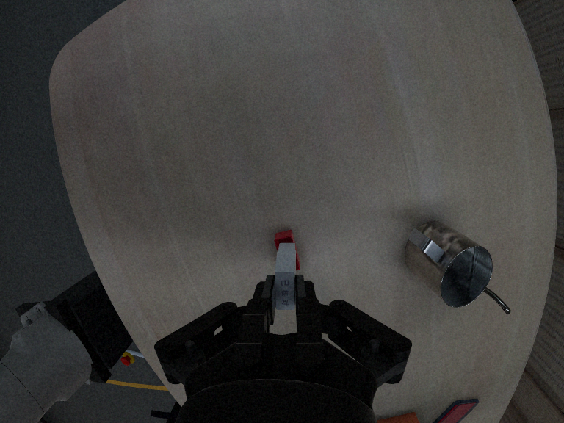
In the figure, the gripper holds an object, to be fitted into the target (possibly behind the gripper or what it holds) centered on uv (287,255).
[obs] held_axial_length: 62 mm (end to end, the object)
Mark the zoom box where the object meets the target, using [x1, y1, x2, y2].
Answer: [240, 190, 340, 290]
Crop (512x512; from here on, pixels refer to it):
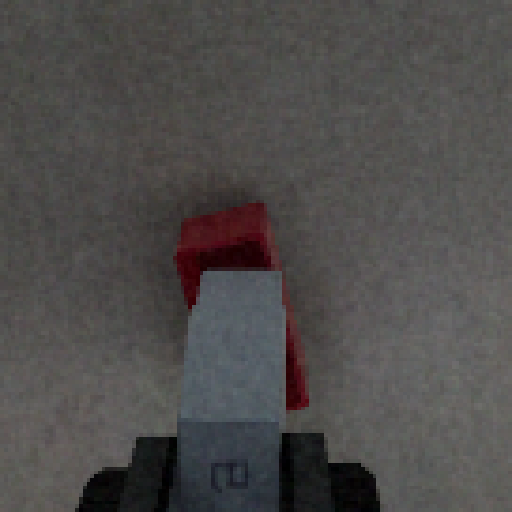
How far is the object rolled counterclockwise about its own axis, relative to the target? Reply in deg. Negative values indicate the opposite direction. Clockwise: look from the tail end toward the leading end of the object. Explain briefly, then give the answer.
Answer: Across its leading end, its midline runs from (203, 355) to (283, 355)
Matched to the target, that would run from (205, 364) to (281, 347)
So it's rolled about 13° clockwise
So: -13
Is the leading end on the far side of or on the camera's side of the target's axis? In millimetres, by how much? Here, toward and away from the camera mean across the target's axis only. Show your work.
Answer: Leading end at (243, 355), target at (242, 332)
Gap along the axis ≈ 3.6 mm
Pushed straight in, it lands at (243, 348)
Its miss has a component of 16.0 px away from the camera
Scale that way ≈ 4.83 px/mm
Offset = 16.0 / 4.83 = 3.3 mm
So: Far side, 3.3 mm
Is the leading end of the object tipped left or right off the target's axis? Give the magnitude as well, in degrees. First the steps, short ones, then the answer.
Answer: Leading end at (243, 355)
50 mm back along its center line: (233, 481)
If it were straight, that would be at (235, 481)
The difference has a component of 1.3 px left
At about 6.51 px/mm, that's 1.3 / 6.51 = 0.2 mm
Its tail end leans asin(0.2 / 50) = 0° that way
So: 0°
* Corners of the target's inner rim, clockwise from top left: (178, 256), (260, 237), (304, 404), (225, 421)
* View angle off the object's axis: 23°
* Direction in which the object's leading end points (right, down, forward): [0.05, -0.22, 0.98]
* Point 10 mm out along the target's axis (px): (241, 352)
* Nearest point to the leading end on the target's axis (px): (242, 339)
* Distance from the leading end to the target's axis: 3.3 mm
